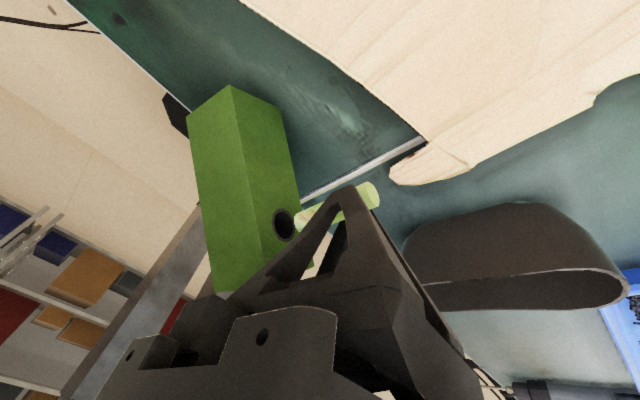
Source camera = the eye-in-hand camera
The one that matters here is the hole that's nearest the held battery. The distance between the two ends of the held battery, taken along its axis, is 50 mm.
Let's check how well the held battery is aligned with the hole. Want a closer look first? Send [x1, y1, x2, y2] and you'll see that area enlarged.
[230, 180, 330, 280]
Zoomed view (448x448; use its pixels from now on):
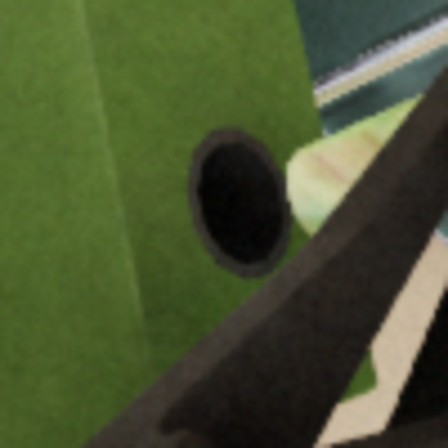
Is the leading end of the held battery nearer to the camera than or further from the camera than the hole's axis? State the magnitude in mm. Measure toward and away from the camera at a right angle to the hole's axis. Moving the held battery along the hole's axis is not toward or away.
further, 6.0 mm
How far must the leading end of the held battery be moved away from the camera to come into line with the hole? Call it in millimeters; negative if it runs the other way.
-6.0
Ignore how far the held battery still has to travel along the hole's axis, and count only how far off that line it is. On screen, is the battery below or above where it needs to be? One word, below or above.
below
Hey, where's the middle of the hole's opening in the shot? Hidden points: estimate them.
[242, 201]
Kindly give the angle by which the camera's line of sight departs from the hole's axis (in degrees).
51°
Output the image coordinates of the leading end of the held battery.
[314, 199]
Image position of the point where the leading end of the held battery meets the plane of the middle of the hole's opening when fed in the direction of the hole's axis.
[273, 210]
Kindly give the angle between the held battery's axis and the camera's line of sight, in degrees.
55°
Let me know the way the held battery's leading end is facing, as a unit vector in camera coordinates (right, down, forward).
[-0.80, 0.37, 0.48]
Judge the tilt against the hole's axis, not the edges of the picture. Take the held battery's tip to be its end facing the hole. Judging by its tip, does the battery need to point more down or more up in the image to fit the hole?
up
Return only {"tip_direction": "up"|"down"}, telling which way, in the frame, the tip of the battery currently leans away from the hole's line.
{"tip_direction": "down"}
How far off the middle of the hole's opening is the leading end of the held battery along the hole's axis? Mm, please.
7.3 mm
